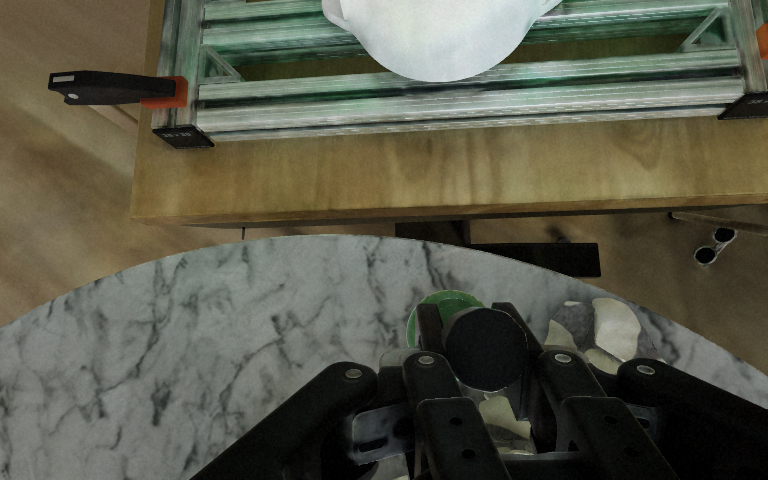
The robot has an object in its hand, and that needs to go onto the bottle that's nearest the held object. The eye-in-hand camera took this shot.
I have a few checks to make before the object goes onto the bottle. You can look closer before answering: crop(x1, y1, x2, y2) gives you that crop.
crop(370, 250, 530, 410)
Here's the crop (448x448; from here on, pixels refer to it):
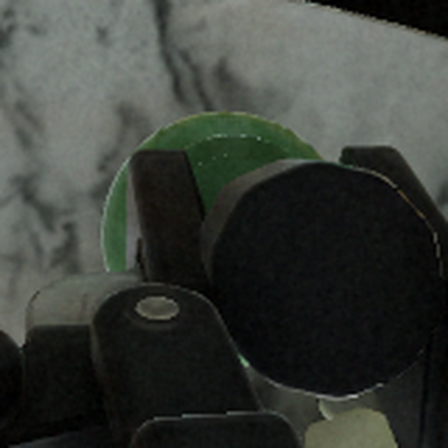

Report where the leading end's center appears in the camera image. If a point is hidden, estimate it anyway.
(298, 265)

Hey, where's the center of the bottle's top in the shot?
(237, 232)

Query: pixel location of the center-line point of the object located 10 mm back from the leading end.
(317, 276)

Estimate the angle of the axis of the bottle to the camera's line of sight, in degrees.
1°

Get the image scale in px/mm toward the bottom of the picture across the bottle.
7.8

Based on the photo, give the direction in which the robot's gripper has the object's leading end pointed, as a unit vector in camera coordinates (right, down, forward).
[0.01, 0.11, 0.99]

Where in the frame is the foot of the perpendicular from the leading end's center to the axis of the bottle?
(244, 228)

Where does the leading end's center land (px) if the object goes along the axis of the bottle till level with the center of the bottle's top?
(281, 262)

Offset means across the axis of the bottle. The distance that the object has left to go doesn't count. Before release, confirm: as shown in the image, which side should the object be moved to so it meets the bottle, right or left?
Left

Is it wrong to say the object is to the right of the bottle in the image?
No

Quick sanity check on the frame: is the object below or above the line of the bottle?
Below

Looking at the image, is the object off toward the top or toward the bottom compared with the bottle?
It's off toward the bottom of the image.

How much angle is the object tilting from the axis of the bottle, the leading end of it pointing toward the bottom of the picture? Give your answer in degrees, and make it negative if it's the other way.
-5
